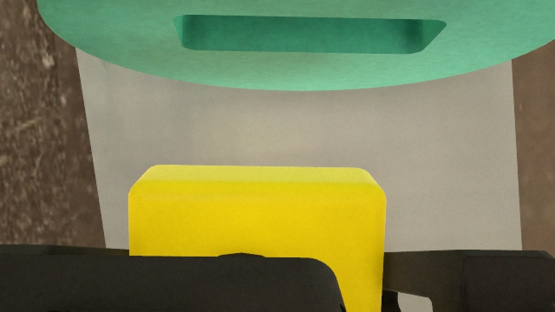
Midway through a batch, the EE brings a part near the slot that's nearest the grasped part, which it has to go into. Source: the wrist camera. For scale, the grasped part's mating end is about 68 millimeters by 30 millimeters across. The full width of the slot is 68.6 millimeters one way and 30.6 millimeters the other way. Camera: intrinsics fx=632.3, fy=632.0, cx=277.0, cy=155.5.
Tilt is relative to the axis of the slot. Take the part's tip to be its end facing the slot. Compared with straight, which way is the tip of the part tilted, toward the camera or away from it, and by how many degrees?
Toward the camera, 17°
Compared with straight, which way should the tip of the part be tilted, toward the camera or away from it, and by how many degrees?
Away from the camera, 17°
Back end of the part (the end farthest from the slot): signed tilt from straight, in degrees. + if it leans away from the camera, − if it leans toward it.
17°
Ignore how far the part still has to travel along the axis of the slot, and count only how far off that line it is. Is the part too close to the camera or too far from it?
Too far
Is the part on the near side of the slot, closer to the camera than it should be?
No
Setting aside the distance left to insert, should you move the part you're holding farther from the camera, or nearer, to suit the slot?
Nearer
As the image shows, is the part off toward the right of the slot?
No
